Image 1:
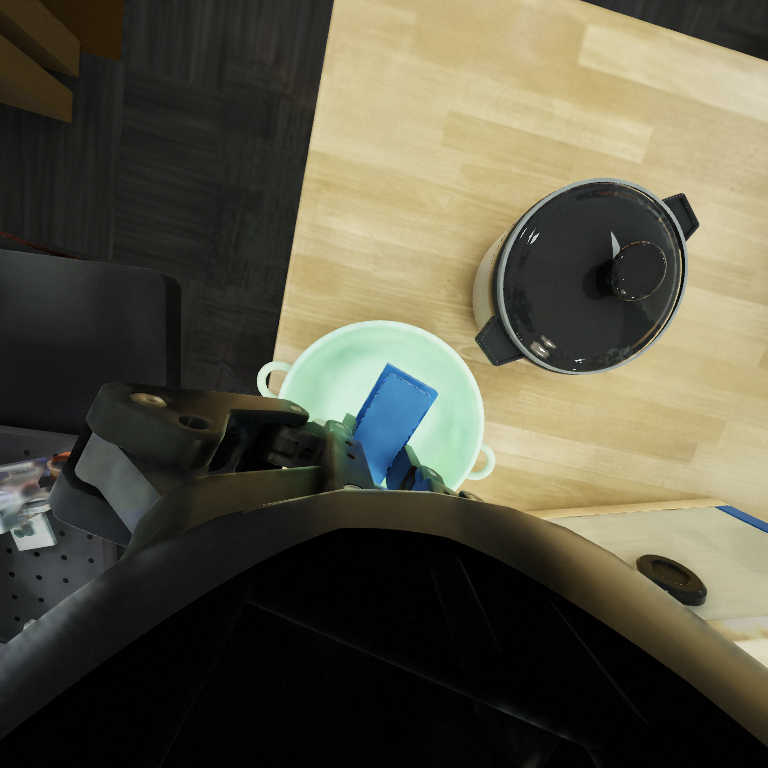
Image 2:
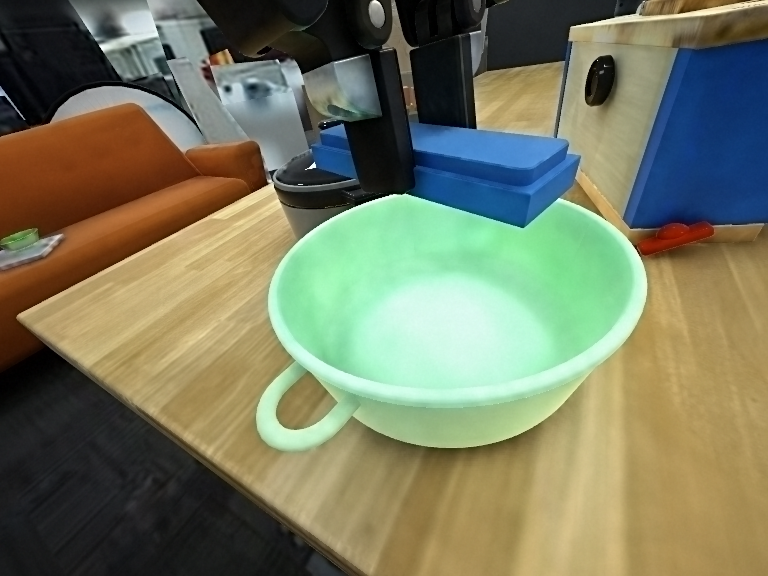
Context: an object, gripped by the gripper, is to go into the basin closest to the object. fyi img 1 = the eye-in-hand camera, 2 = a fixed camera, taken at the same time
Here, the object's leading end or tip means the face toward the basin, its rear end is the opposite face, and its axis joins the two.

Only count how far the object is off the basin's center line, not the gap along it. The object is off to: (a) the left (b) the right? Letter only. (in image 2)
a
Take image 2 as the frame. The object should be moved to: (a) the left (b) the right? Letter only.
b
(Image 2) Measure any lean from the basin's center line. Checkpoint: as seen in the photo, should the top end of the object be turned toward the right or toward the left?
left
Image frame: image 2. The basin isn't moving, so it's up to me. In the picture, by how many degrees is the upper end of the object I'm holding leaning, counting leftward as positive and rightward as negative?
-3°
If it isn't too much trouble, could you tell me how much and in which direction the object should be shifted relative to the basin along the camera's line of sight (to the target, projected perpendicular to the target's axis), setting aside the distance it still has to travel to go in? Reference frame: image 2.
5.2 mm away from the camera
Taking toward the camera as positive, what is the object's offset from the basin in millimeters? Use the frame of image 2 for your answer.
5.2 mm
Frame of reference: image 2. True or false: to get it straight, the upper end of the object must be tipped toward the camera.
False
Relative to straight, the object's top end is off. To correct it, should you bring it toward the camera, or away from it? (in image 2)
away
